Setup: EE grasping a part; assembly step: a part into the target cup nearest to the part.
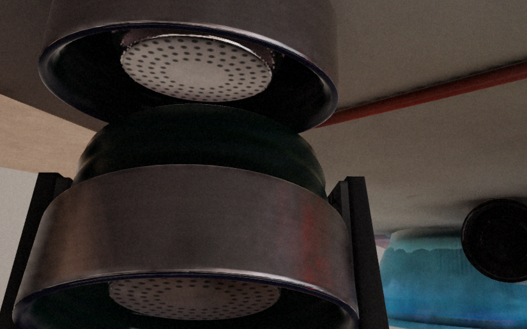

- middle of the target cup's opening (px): (194, 101)
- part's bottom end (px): (205, 177)
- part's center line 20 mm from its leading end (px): (199, 252)
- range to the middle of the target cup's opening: 11.0 cm
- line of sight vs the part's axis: 59°
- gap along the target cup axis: 15 mm
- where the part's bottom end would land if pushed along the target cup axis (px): (210, 120)
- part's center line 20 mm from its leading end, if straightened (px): (197, 258)
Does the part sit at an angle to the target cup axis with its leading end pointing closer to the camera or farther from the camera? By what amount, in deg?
19° farther
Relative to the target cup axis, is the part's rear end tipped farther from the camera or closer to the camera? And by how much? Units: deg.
19° closer
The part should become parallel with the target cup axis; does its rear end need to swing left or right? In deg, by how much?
0°
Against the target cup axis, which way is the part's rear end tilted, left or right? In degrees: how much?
0°
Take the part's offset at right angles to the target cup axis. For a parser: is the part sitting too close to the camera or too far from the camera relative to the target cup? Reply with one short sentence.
It is too far from the camera.
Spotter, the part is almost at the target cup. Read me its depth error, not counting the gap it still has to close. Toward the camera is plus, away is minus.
-13 mm
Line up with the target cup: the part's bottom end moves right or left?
left
